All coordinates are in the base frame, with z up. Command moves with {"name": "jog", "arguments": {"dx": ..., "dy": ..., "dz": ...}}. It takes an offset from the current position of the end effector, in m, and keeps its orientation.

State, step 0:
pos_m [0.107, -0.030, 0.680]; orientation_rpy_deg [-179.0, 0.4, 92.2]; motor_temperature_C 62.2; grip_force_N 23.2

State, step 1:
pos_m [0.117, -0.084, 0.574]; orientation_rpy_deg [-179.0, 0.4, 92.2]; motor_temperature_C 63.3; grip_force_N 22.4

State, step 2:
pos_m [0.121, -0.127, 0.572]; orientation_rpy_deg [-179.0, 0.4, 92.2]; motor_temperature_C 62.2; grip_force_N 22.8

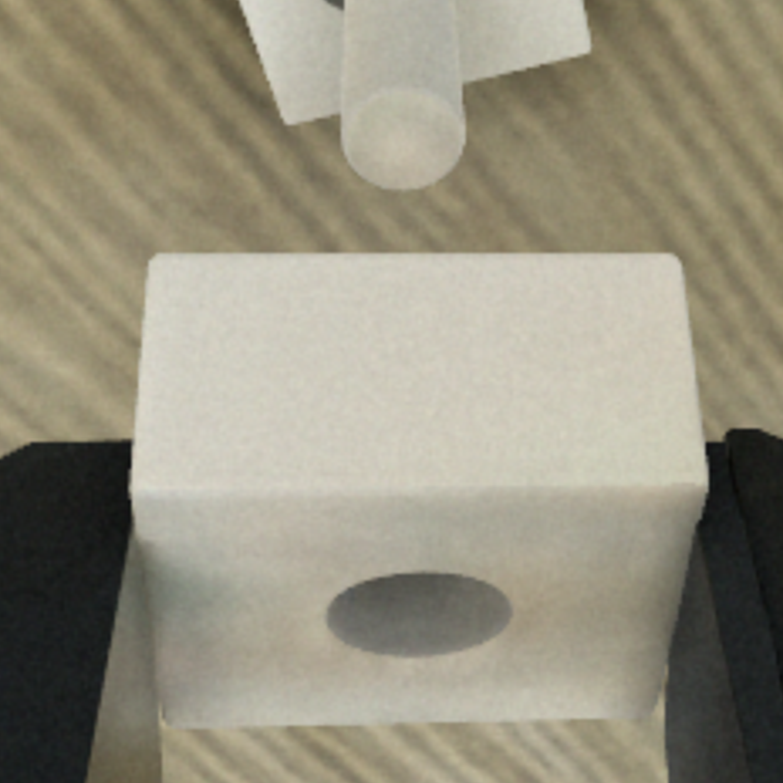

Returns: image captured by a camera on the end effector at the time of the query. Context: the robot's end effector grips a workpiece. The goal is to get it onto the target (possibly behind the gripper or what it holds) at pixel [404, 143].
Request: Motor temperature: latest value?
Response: 62.2 C
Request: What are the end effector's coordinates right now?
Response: [0.121, -0.127, 0.572]
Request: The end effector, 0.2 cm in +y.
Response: {"name": "jog", "arguments": {"dx": 0.000, "dy": 0.002, "dz": 0.000}}
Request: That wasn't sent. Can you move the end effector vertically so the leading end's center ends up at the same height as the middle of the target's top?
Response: {"name": "jog", "arguments": {"dx": 0.000, "dy": 0.000, "dz": -0.030}}
